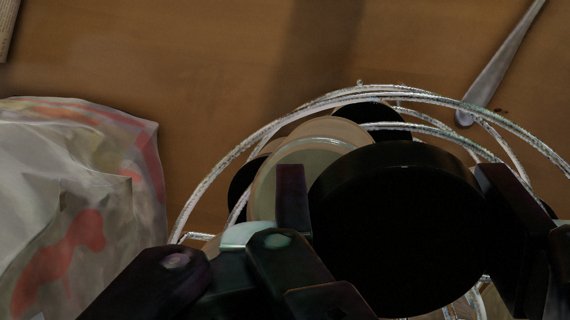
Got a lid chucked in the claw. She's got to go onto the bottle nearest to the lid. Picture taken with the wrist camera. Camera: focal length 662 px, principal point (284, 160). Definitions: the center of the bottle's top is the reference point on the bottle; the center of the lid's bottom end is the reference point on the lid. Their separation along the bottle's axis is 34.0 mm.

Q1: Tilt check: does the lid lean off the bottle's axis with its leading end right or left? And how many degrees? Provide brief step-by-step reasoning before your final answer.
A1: Leading end at (392, 218)
10 mm back along its center line: (397, 243)
If it were straight, that would be at (394, 228)
The difference has a component of 4.3 px right
At about 4.3 px/mm, that's 4.3 / 4.3 = 1.0 mm
Its rear end leans asin(1.0 / 10) = 6° that way, so its leading end points left
Answer: 6 degrees left

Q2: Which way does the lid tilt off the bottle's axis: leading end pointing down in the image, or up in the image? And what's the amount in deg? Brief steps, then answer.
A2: Leading end at (392, 218)
10 mm back along its center line: (397, 243)
If it were straight, that would be at (394, 228)
The difference has a component of 15.3 px down in the image
At about 4.12 px/mm, that's 15.3 / 4.12 = 3.7 mm
Its rear end leans asin(3.7 / 10) = 22° that way, so its leading end points up in the image
Answer: 22 degrees up

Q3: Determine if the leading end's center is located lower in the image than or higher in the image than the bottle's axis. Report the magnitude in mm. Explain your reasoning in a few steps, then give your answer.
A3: Leading end at (392, 218), bottle at (318, 206)
Gap along the axis ≈ 34.0 mm
Pushed straight on, it lands at (386, 192)
Its miss has a component of 15.9 px up in the image
Scale that way ≈ 3.24 px/mm
Offset = 15.9 / 3.24 = 4.9 mm
Answer: 4.9 mm higher

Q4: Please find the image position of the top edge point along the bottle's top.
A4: (318, 137)

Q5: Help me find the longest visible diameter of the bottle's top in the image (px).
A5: 139

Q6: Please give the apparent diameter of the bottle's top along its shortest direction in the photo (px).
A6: 134

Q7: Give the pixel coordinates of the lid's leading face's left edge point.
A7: (301, 221)

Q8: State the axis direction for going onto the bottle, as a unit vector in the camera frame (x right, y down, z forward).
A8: [0.11, -0.15, 0.98]

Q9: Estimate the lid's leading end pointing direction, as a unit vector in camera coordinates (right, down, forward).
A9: [0.00, -0.51, 0.86]

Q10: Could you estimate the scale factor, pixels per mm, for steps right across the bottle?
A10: 3.3

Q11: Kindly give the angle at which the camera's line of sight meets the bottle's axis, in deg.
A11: 13

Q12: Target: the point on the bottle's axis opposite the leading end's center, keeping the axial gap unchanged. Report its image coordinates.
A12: (310, 235)
